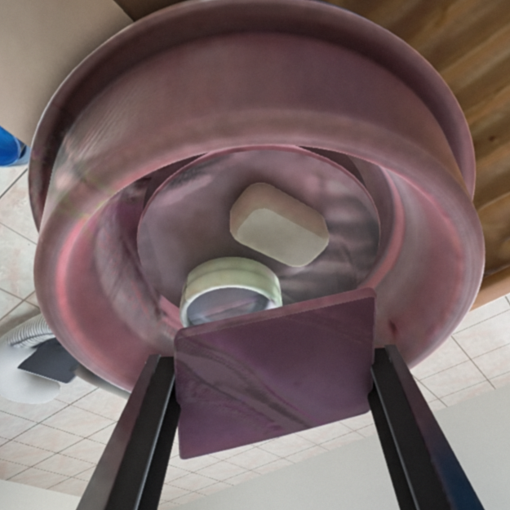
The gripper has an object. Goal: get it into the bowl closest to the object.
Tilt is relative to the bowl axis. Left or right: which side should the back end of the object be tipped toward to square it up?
Right

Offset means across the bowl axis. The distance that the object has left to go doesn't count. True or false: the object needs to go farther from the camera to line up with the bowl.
False

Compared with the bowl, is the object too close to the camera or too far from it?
Too far

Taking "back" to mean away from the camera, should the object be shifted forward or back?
forward

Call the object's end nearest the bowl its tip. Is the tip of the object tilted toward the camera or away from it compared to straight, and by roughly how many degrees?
Away from the camera, 11°

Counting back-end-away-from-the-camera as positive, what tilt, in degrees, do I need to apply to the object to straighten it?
11 degrees
